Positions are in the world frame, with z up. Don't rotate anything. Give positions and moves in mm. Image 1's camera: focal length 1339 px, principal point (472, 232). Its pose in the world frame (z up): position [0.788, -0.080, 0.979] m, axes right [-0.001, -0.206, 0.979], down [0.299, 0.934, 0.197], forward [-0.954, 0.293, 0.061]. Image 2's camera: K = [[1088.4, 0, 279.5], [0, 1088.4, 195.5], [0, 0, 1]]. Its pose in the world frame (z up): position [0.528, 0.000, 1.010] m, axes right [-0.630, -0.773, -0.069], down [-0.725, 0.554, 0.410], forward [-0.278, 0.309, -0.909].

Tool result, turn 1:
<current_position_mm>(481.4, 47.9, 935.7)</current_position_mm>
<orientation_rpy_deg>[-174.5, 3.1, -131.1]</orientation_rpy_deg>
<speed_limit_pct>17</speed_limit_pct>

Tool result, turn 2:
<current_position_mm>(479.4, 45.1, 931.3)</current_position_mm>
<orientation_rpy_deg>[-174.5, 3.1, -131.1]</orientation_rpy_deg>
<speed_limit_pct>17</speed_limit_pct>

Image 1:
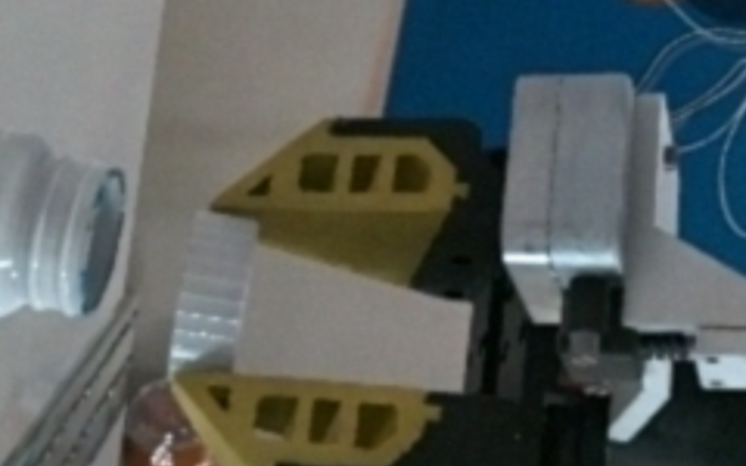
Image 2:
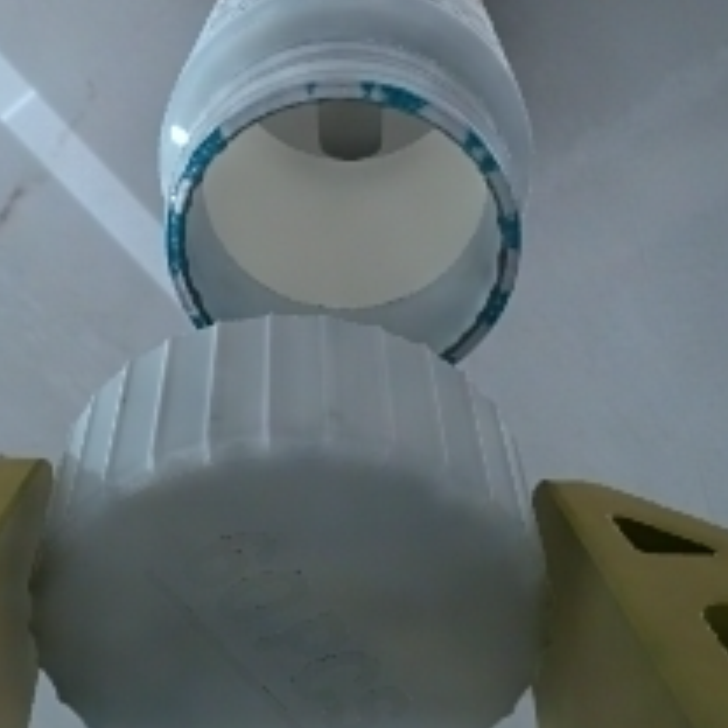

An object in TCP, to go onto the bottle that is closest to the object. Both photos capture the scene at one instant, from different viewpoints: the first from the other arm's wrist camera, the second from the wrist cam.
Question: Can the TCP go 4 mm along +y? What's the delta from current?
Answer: (0.0, 4.0, 0.0)

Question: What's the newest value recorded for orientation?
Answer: [-174.5, 3.1, -131.1]
